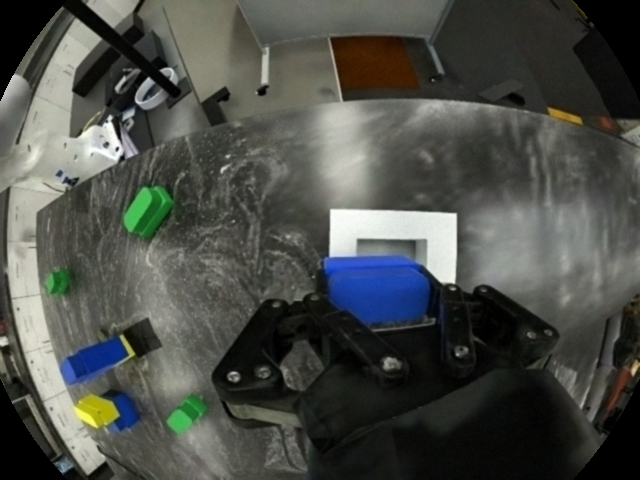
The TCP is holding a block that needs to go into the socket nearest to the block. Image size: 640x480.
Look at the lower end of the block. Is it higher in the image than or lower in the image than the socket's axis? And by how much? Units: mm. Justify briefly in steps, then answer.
Leading end at (364, 275), socket at (392, 256)
Gap along the axis ≈ 16.1 mm
Pushed straight in, it lands at (362, 273)
Its miss has a component of 16.0 px down in the image
Scale that way ≈ 1.15 px/mm
Offset = 16.0 / 1.15 = 13.9 mm
Answer: lower, 13.9 mm
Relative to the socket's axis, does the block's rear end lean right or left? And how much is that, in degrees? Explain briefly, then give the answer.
Leading end at (364, 275)
50 mm back along its center line: (378, 295)
If it were straight, that would be at (372, 286)
The difference has a component of 7.1 px right
At about 1.65 px/mm, that's 7.1 / 1.65 = 4.3 mm
Its rear end leans asin(4.3 / 50) = 5° that way, so its leading end points left
Answer: right, 5°
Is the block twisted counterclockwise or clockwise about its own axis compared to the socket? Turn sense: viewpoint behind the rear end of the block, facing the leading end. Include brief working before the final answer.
Across its leading end, its midline runs from (324, 276) to (401, 273)
Matched to the socket, that would run from (324, 275) to (401, 275)
So it's rolled about 2° counterclockwise
Answer: counterclockwise
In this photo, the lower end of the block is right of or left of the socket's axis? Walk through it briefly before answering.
Leading end at (364, 275), socket at (392, 256)
Gap along the axis ≈ 16.1 mm
Pushed straight in, it lands at (362, 273)
Its miss has a component of 30.2 px left
Scale that way ≈ 1.13 px/mm
Offset = 30.2 / 1.13 = 26.7 mm
Answer: left
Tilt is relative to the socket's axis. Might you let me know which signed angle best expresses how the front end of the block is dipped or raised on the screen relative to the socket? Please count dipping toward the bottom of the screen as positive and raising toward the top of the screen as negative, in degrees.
-7°
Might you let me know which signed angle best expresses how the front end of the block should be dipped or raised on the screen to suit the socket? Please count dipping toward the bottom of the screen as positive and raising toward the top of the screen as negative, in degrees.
+7°
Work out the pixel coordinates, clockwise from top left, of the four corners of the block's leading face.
(324, 257), (402, 255), (400, 292), (324, 295)
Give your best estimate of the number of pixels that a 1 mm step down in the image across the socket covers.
1.1
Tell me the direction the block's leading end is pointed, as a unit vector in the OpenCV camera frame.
[0.00, -0.10, 1.00]
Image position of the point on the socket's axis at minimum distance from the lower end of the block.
(396, 257)
